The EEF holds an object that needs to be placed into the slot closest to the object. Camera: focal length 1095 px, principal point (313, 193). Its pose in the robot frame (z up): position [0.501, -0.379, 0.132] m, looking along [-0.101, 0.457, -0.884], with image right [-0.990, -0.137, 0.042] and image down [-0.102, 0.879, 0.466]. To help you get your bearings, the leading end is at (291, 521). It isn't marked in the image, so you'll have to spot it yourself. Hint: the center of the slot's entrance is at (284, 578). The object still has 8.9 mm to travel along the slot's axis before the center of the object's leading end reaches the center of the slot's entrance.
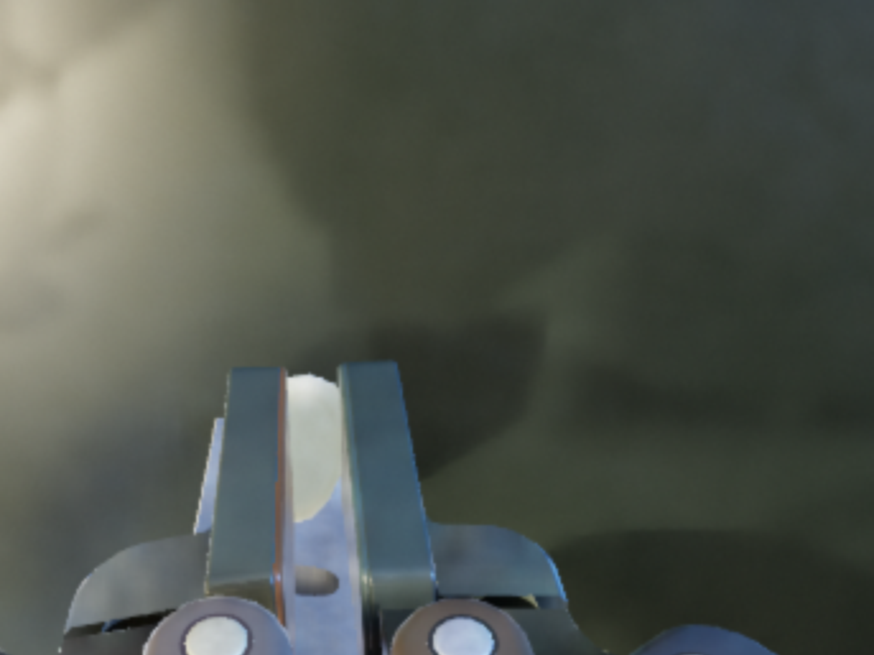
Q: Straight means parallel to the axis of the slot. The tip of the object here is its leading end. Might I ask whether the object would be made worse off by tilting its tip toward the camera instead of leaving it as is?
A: Yes
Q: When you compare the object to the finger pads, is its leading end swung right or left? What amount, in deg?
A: Left, 6.1°
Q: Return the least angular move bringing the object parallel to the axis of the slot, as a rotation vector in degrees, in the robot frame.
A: [-6, 0, 1]
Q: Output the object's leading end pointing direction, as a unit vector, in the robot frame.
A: [-0.03, 0.99, 0.11]
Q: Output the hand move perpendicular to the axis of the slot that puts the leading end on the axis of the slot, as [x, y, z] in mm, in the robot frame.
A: [0.2, 0.0, 0.8]
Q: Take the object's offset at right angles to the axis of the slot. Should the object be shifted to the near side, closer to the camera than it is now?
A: Yes
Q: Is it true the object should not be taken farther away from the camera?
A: Yes
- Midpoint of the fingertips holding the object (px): (301, 441)
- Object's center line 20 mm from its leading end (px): (308, 381)
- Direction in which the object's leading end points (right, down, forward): [-0.10, 0.93, 0.36]
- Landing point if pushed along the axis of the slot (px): (285, 573)
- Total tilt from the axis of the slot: 6.5°
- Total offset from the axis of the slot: 0.8 mm
